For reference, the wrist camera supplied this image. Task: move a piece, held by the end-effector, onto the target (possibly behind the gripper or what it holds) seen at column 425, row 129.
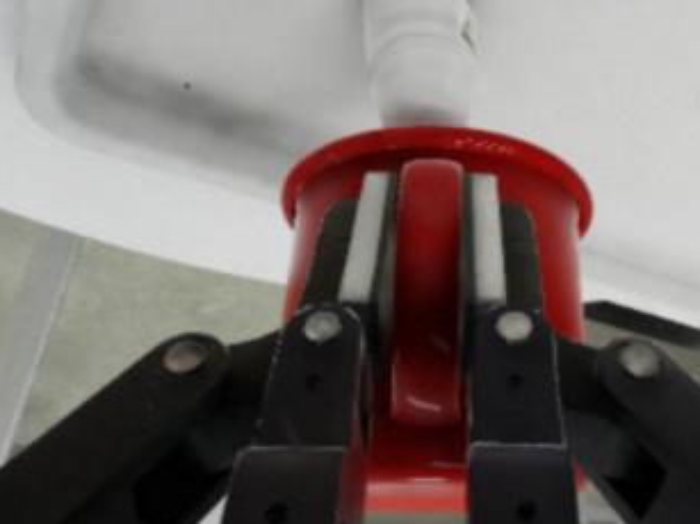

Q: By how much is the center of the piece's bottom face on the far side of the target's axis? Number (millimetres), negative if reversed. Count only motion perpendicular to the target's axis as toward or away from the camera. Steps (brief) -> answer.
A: Leading end at (438, 208), target at (425, 129)
Gap along the axis ≈ 26.3 mm
Pushed straight on, it lands at (435, 144)
Its miss has a component of 15.8 px farther from the camera
Scale that way ≈ 2.17 px/mm
Offset = 15.8 / 2.17 = 7.3 mm
Answer: 7.3
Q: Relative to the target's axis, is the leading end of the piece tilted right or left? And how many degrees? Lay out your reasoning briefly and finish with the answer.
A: Leading end at (438, 208)
50 mm back along its center line: (432, 372)
If it were straight, that would be at (445, 360)
The difference has a component of 13.6 px left
At about 3.83 px/mm, that's 13.6 / 3.83 = 3.6 mm
Its rear end leans asin(3.6 / 50) = 4° that way, so its leading end points right
Answer: 4 degrees right
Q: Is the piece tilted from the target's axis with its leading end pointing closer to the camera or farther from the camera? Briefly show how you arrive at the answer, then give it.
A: If it were straight, the piece would be seen about 52° from end-on
It's seen about 62° from end-on
Its rear end leans 62 - 52 = 10° farther from the camera, so its leading end points closer to the camera
Answer: Closer
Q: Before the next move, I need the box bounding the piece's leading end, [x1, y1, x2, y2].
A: [283, 120, 589, 268]
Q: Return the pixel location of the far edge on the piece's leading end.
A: (441, 268)
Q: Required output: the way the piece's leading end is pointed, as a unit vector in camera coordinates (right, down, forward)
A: [0.00, -0.87, 0.49]
